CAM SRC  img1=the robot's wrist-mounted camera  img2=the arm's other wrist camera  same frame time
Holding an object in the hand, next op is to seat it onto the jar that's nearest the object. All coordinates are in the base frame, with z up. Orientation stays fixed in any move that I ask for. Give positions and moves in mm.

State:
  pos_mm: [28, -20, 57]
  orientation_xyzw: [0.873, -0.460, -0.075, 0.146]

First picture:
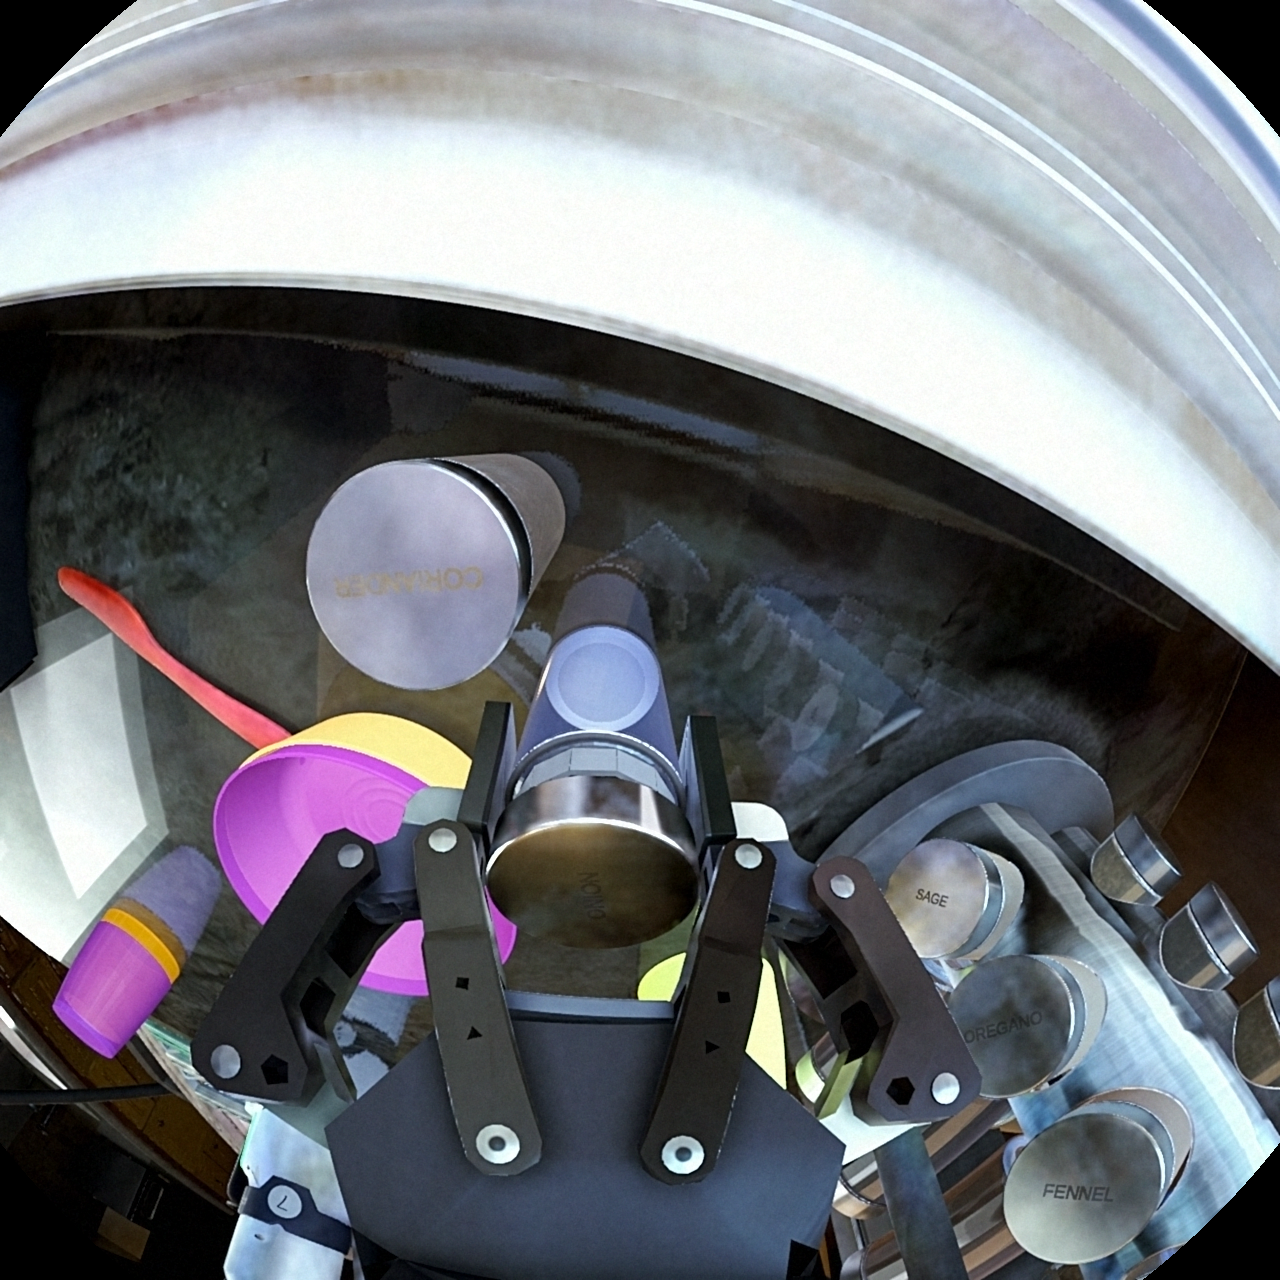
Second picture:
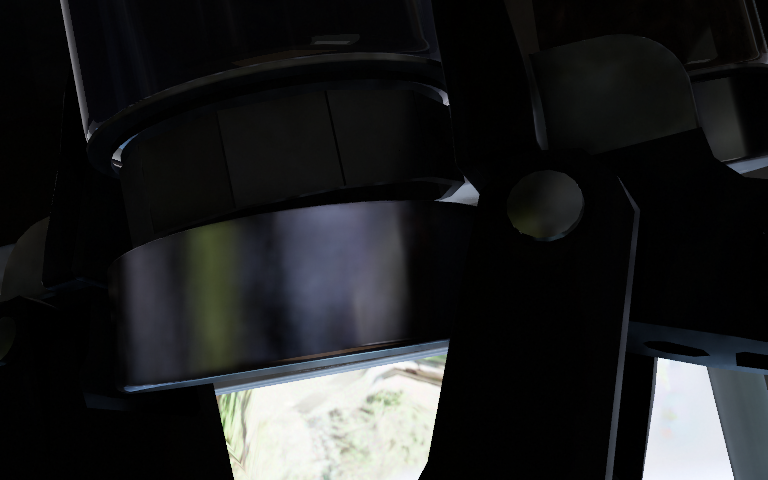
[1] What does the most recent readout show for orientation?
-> [0.873, -0.460, -0.075, 0.146]
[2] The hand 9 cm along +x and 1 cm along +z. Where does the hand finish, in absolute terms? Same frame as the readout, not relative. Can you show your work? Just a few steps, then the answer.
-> Now at [28, -20, 57]
Move by [90, 0, 10]
x: 28 + 90 = 118
y: -20 + 0 = -20
z: 57 + 10 = 67
=> [118, -20, 67]
